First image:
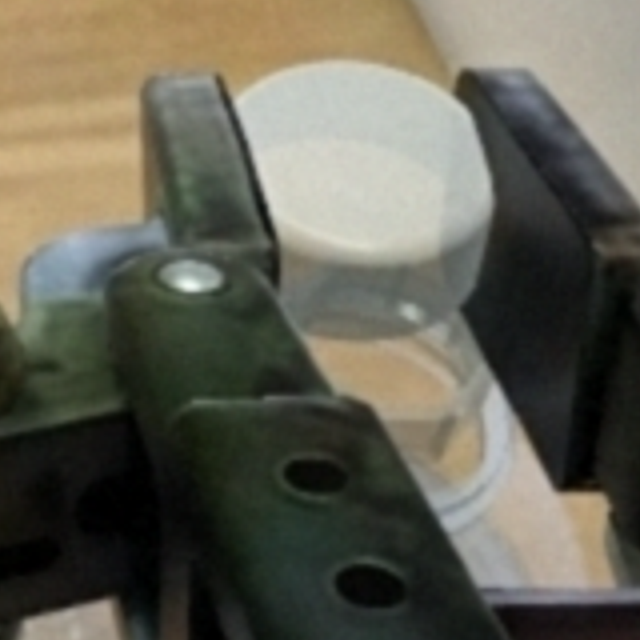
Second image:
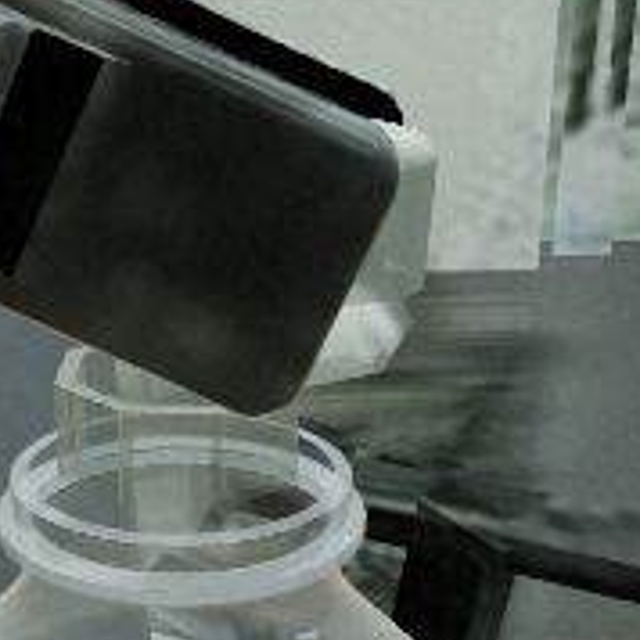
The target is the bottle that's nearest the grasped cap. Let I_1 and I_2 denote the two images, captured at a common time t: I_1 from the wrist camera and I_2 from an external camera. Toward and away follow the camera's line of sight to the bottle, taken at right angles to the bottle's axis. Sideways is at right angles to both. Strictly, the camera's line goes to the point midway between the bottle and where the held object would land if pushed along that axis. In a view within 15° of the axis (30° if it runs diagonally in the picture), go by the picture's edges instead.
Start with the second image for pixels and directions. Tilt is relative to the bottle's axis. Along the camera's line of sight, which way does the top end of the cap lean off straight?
Away from the camera
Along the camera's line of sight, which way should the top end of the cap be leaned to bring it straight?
Toward the camera
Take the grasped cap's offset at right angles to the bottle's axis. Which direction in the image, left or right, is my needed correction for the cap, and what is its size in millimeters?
Left, 6.5 mm
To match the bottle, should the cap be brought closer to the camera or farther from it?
Closer
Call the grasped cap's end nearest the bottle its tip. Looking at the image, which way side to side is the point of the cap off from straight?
Left
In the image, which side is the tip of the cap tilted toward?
Left
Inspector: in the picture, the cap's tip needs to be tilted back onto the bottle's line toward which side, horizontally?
Right
